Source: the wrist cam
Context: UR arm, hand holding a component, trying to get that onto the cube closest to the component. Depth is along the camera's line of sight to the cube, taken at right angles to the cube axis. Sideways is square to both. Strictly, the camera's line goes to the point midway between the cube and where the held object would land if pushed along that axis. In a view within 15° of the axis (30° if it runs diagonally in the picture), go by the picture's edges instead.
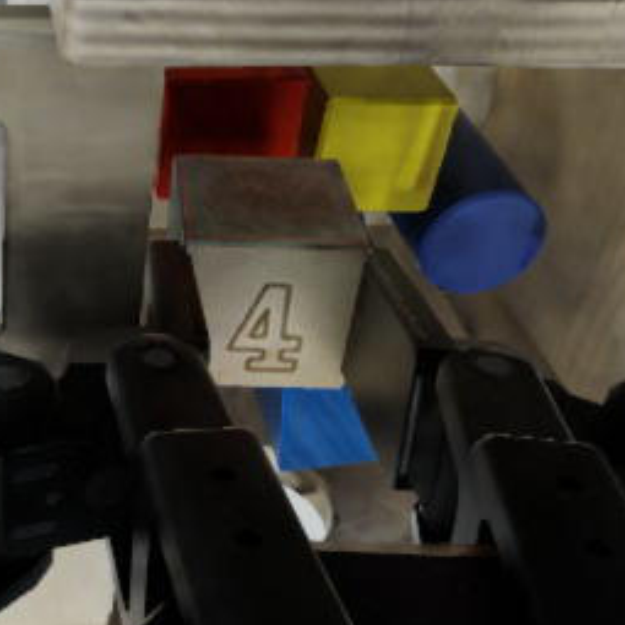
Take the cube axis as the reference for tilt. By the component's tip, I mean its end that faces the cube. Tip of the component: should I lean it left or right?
Left.

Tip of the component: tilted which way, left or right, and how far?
5° to the right

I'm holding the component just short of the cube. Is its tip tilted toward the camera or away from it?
Away from the camera.

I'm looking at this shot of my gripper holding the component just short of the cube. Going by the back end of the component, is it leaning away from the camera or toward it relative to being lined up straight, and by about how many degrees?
Toward the camera, 5°

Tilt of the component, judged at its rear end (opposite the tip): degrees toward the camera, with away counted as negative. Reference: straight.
5°

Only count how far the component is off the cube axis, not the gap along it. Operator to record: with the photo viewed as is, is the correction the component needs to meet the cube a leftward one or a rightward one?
Rightward

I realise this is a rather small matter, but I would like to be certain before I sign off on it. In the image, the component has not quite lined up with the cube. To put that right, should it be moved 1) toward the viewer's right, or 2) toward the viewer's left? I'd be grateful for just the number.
1
